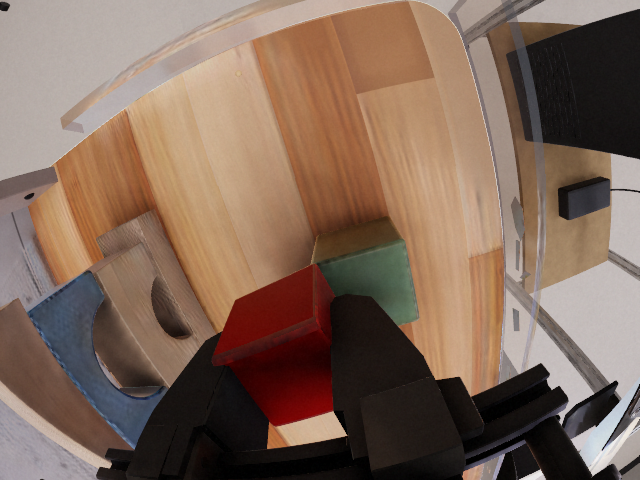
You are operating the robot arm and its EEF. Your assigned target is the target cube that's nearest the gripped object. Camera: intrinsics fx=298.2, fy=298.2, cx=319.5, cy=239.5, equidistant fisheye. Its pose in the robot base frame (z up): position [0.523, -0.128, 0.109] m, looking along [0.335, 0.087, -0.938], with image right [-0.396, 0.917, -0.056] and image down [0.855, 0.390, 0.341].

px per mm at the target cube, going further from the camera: 2.8
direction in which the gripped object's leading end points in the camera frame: [-0.01, -0.35, 0.94]
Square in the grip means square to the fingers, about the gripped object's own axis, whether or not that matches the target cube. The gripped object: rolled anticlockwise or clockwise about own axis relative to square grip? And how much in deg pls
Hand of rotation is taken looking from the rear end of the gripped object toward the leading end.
anticlockwise, 8 deg
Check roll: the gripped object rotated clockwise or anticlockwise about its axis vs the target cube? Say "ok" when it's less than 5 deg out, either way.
anticlockwise
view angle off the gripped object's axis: 35 deg
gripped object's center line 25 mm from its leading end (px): [292, 374]
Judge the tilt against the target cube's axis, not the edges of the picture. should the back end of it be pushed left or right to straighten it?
left
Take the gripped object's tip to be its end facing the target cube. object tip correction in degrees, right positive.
4
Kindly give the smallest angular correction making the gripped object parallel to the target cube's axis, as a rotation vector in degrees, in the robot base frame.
[4, 1, 0]
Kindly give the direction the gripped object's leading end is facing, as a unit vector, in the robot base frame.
[0.02, -0.07, -1.00]
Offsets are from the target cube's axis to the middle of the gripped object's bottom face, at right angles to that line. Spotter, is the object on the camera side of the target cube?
No
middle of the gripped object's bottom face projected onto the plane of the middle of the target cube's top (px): [298, 312]
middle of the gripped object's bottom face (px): [297, 317]
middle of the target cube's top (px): [368, 295]
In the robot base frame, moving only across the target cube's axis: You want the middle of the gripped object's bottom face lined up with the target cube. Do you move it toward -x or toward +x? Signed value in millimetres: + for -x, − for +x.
15.1
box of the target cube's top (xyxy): [307, 238, 421, 342]
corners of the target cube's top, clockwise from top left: [307, 265], [405, 238], [421, 321], [336, 342]
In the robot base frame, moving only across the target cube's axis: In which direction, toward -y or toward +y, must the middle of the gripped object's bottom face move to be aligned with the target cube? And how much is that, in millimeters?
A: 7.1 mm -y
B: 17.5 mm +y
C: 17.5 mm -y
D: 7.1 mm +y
B
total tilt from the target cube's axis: 4 deg
